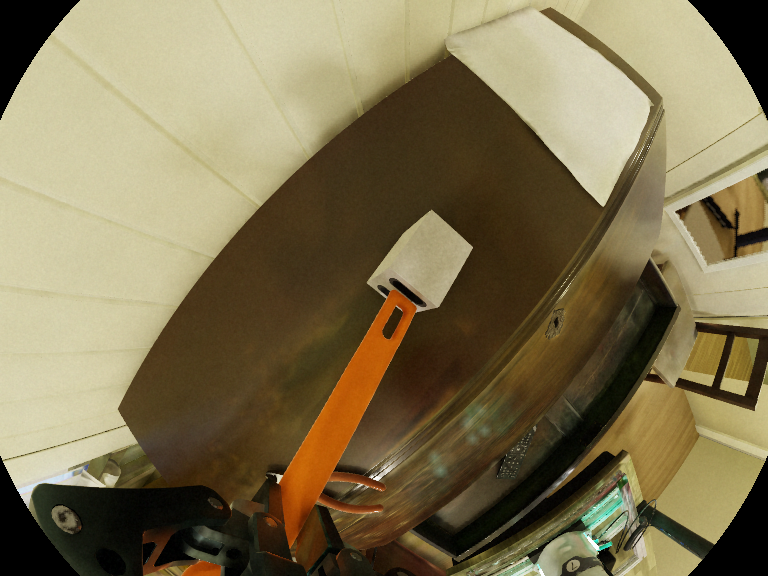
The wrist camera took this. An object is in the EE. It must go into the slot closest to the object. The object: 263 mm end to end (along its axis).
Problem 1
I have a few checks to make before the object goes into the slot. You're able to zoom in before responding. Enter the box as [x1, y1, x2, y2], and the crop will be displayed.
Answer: [310, 250, 440, 380]
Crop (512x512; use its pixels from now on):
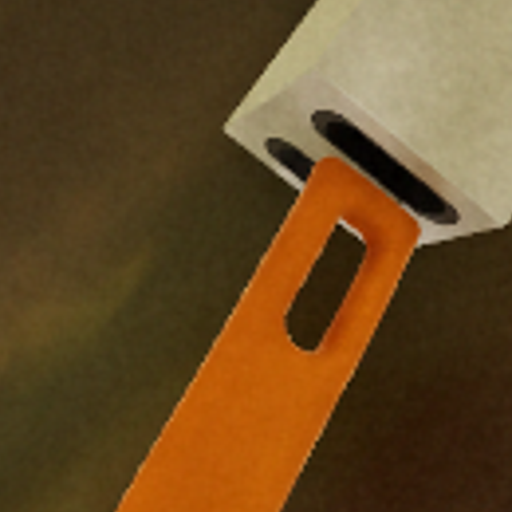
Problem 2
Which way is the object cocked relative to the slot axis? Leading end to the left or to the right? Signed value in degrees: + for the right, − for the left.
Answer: -5
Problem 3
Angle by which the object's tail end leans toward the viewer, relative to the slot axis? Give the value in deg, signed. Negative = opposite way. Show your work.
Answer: If it were straight, the object would be seen about 69° from end-on
It's seen about 51° from end-on
Its tail end leans 69 - 51 = 18° toward the viewer, so its leading end points away from the viewer
Answer: 18
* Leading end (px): [373, 191]
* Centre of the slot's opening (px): [384, 169]
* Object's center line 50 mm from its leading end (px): [244, 437]
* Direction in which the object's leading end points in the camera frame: [0.40, -0.67, 0.63]
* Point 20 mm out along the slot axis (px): [320, 265]
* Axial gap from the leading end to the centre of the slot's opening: 4.3 mm
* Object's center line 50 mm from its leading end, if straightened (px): [201, 444]
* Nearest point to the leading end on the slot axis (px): [371, 189]
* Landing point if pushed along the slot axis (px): [386, 170]
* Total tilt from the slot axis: 19°
